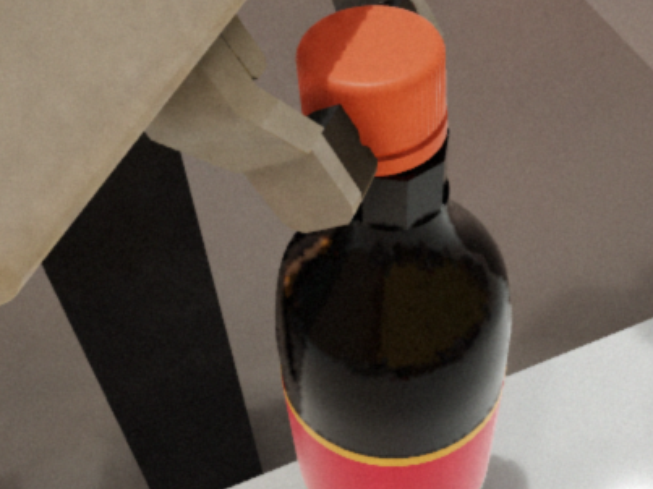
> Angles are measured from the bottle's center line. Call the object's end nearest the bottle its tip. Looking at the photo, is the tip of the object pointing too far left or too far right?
It's pointing too far right.

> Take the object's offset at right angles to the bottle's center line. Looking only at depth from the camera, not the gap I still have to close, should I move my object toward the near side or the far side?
Toward the near side.

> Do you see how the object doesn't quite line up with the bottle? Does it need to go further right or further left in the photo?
It needs to go further right.

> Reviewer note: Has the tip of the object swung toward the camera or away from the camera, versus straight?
The tip has swung 3.1° toward the camera.
